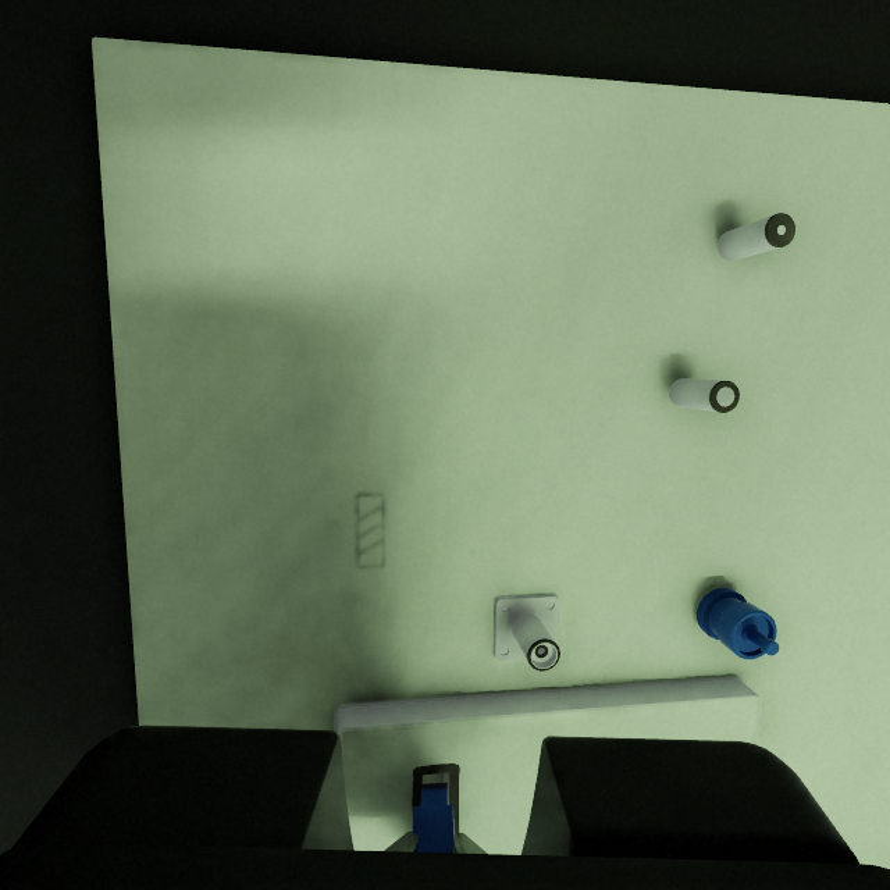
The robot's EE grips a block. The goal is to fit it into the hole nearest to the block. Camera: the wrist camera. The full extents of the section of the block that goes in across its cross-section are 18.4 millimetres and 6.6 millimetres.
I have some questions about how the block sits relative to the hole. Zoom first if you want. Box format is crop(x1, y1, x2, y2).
crop(370, 740, 510, 880)
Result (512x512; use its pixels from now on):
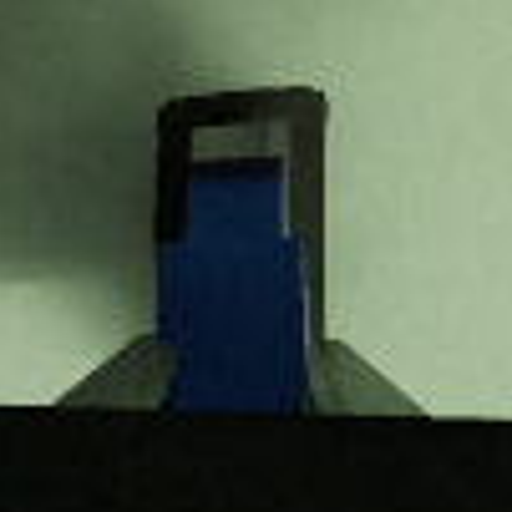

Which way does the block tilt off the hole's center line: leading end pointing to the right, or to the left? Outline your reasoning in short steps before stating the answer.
Leading end at (245, 277)
10 mm back along its center line: (241, 391)
If it were straight, that would be at (264, 393)
The difference has a component of 22.6 px to the left
At about 15.25 px/mm, that's 22.6 / 15.25 = 1.5 mm
Its rear end leans asin(1.5 / 10) = 9° that way, so its leading end points to the right
Answer: right

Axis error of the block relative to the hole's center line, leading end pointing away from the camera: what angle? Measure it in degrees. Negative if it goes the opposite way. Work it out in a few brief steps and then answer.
Leading end at (245, 277)
10 mm back along its center line: (241, 391)
If it were straight, that would be at (264, 393)
The difference has a component of 6.1 px nearer to the camera
At about 13.23 px/mm, that's 6.1 / 13.23 = 0.5 mm
Its rear end leans asin(0.5 / 10) = 3° that way, so its leading end points further from the camera
Answer: +3

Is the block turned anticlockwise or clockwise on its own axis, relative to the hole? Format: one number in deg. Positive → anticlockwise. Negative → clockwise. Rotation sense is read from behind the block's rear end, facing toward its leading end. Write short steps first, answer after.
Across its leading end, its midline runs from (198, 280) to (291, 275)
Matched to the hole, that would run from (198, 277) to (291, 278)
So it's rolled about 4° anticlockwise
Answer: +4

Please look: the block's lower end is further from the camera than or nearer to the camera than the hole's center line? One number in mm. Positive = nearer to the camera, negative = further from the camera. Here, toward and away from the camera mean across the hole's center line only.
+0.1

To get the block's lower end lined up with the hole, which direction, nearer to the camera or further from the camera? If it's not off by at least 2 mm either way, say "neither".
neither

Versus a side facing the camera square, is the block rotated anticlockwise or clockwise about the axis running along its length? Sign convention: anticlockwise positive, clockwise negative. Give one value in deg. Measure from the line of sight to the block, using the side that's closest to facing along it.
+6
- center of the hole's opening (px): (240, 245)
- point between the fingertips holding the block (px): (230, 401)
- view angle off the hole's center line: 41°
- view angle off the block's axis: 39°
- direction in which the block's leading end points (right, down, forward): [0.01, -0.12, 0.99]
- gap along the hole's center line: 3.2 mm
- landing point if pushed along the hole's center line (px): (239, 244)
